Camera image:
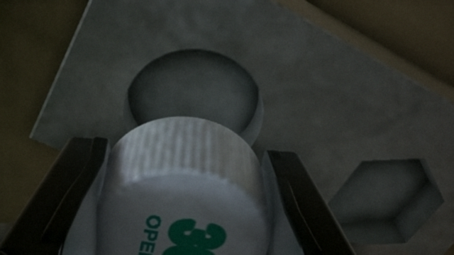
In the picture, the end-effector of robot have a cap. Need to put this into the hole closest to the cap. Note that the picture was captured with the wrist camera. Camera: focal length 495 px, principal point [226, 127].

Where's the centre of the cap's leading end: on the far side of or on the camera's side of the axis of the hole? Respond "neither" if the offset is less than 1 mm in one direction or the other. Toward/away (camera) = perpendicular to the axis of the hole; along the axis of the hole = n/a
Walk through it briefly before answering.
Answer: Leading end at [183, 185], hole at [194, 115]
Gap along the axis ≈ 22.3 mm
Pushed straight in, it lands at [184, 128]
Its miss has a component of 13.3 px away from the camera
Scale that way ≈ 3.91 px/mm
Offset = 13.3 / 3.91 = 3.4 mm
=> far side
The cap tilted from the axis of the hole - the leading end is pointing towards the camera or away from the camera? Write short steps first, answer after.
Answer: If it were straight, the cap would be seen about 35° from end-on
It's seen about 37° from end-on
Its rear end leans 37 - 35 = 2° away from the camera, so its leading end points towards the camera
=> towards
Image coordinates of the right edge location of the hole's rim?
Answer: [263, 115]
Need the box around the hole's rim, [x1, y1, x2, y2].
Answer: [123, 48, 263, 173]
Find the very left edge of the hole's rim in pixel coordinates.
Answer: [123, 114]
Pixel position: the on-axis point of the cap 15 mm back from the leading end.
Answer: [179, 242]
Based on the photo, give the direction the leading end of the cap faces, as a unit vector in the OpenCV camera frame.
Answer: [-0.04, -0.50, 0.86]
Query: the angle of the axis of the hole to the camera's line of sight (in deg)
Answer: 27°
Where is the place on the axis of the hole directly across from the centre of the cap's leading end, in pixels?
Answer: [194, 170]
